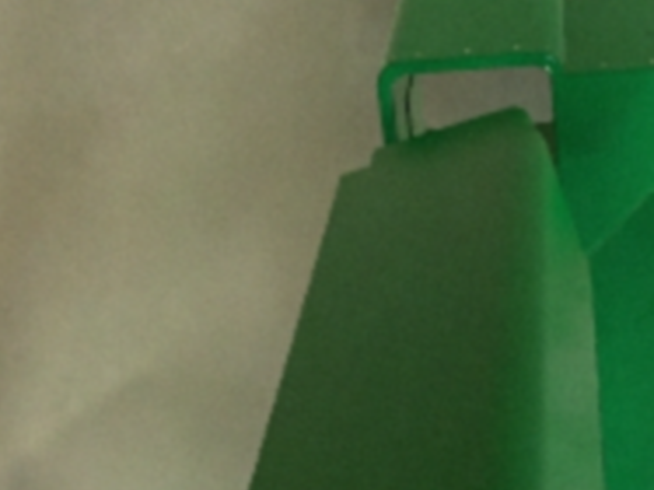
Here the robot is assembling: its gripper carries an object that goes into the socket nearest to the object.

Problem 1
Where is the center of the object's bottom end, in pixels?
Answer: (474, 196)
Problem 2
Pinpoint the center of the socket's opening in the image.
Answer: (476, 145)
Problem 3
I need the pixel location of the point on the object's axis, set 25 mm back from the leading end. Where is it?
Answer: (465, 291)
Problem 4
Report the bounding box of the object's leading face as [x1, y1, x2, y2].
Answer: [374, 101, 573, 288]
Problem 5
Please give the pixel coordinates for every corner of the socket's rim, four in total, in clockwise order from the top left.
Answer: (389, 76), (549, 64), (561, 212), (406, 222)
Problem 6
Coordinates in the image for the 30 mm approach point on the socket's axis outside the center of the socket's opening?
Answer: (463, 271)
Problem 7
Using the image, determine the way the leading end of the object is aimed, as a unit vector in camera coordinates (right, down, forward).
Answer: [-0.01, -0.33, 0.95]
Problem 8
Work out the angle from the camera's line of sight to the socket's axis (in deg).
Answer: 22
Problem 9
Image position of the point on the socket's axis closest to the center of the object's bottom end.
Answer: (474, 172)
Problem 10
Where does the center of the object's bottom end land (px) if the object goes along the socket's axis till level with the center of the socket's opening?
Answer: (477, 168)
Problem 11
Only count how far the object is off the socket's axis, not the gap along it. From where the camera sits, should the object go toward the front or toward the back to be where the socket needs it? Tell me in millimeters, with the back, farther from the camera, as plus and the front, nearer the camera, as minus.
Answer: -3 mm
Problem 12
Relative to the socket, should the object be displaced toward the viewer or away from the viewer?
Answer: Toward the viewer
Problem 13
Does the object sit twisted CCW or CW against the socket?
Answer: It sits twisted 14° CCW.
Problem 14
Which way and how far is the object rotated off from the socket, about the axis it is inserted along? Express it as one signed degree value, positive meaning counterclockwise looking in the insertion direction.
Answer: +14°
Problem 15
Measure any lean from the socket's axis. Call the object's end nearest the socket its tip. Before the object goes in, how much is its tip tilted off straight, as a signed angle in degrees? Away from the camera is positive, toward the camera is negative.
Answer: +4°
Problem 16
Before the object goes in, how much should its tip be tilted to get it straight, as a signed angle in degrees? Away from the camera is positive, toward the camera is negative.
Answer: -4°
